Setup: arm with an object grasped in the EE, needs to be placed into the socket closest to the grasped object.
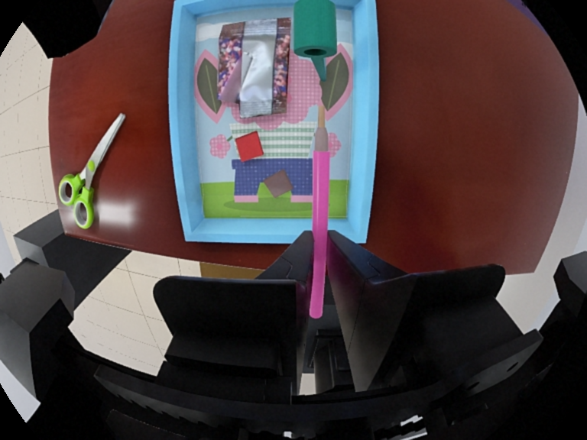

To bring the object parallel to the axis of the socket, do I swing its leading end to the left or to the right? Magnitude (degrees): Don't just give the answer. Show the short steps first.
Leading end at (321, 106)
50 mm back along its center line: (320, 220)
If it were straight, that would be at (318, 219)
The difference has a component of 1.5 px to the right
At about 2.2 px/mm, that's 1.5 / 2.2 = 0.7 mm
Its tail end leans asin(0.7 / 50) = 1° that way, so its leading end points to the left
Answer: right, 1 degree
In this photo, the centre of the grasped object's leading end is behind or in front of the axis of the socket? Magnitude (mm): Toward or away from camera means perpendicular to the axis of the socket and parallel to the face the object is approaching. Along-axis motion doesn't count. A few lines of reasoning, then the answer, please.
Leading end at (321, 106), socket at (315, 52)
Gap along the axis ≈ 22.9 mm
Pushed straight in, it lands at (321, 54)
Its miss has a component of 1.8 px away from the viewer
Scale that way ≈ 0.71 px/mm
Offset = 1.8 / 0.71 = 2.5 mm
Answer: behind, 2.5 mm
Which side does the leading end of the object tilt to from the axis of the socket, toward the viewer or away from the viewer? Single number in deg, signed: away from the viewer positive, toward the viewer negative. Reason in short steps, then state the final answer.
Leading end at (321, 106)
50 mm back along its center line: (320, 220)
If it were straight, that would be at (318, 219)
The difference has a component of 1.0 px toward the viewer
At about 0.86 px/mm, that's 1.0 / 0.86 = 1.2 mm
Its tail end leans asin(1.2 / 50) = 1° that way, so its leading end points away from the viewer
Answer: 1
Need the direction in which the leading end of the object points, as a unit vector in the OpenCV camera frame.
[-0.01, -0.93, -0.37]
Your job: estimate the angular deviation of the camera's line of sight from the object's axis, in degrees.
83 degrees
